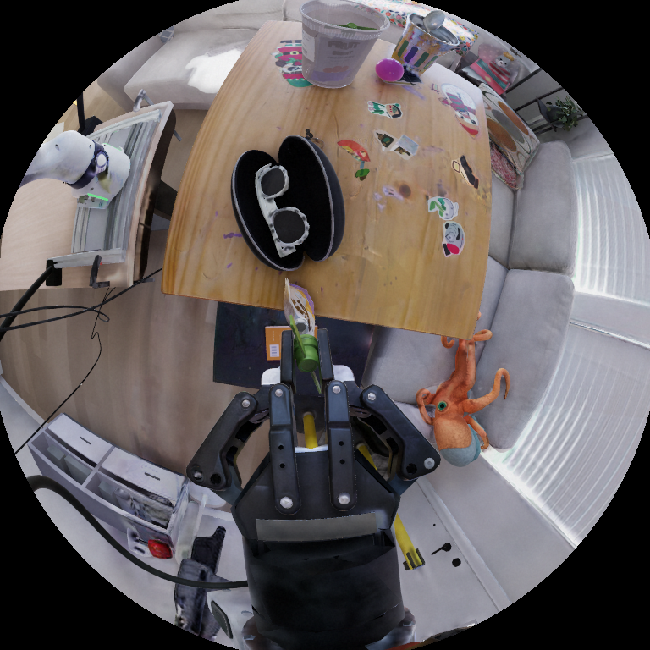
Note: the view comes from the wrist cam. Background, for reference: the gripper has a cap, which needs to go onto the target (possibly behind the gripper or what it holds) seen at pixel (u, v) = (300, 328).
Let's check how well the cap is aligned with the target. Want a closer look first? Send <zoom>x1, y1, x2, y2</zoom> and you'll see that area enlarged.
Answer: <zoom>250, 270, 350, 370</zoom>
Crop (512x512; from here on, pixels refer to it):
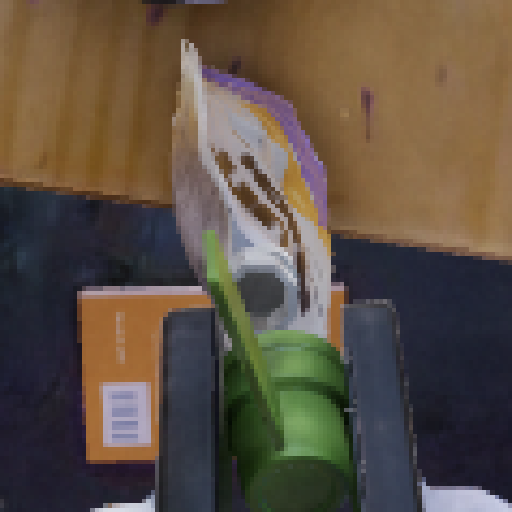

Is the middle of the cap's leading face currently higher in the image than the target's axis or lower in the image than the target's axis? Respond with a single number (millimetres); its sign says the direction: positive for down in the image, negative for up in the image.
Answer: 5

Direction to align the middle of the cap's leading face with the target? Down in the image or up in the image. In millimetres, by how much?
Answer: 5 mm up

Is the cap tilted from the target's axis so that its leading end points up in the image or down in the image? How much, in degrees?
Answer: 25.4 degrees up

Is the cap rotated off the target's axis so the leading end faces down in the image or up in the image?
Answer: Up

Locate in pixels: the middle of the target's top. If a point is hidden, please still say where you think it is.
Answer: (258, 301)

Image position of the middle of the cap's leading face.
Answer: (280, 381)

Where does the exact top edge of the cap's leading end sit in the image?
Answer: (282, 327)

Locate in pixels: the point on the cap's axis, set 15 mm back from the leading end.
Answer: (294, 463)

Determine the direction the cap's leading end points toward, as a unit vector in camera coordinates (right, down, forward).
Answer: [-0.18, -0.61, 0.77]

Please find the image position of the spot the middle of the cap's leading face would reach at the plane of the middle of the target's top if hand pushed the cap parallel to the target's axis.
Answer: (267, 330)

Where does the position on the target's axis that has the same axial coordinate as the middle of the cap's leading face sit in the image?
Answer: (269, 347)

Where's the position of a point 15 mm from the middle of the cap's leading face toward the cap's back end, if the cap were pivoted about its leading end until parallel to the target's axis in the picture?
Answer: (288, 417)
